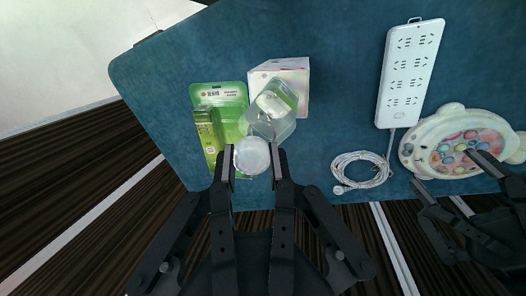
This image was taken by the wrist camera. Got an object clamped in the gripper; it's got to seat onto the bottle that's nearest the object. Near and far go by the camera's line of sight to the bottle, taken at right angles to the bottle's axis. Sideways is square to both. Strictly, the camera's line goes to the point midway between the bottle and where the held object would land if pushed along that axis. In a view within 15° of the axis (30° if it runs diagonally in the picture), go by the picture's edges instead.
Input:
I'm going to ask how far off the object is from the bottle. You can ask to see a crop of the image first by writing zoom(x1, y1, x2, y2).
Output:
zoom(190, 90, 290, 190)
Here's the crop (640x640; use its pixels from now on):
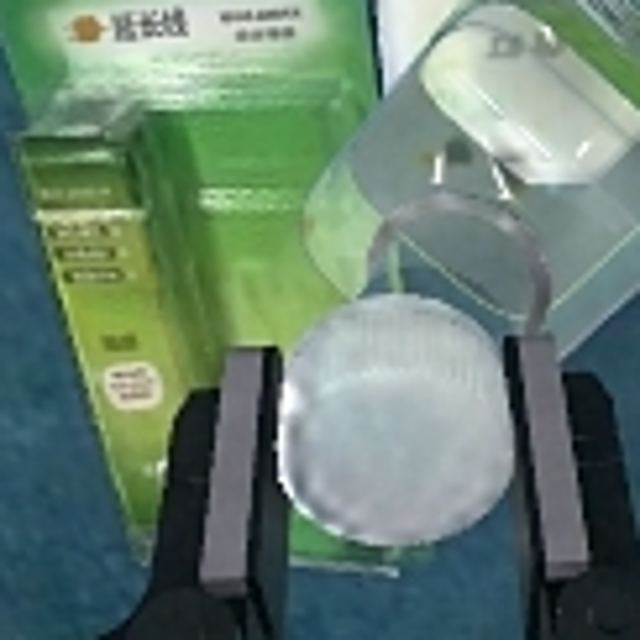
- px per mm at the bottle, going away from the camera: 5.2
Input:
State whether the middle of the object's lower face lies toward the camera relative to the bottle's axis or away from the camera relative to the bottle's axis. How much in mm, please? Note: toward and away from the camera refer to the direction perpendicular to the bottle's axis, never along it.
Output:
away, 1 mm
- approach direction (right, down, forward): [0.20, -0.52, 0.83]
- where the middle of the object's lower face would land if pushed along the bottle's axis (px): (443, 284)
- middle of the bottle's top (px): (456, 283)
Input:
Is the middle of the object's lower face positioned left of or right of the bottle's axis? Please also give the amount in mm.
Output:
left, 2 mm
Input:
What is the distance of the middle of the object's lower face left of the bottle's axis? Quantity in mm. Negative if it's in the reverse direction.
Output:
2
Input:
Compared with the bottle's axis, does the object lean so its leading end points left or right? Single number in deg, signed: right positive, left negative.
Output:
-16
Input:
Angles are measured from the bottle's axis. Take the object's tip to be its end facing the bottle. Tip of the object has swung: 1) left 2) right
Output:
1
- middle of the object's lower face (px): (395, 385)
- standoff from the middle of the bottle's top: 32 mm
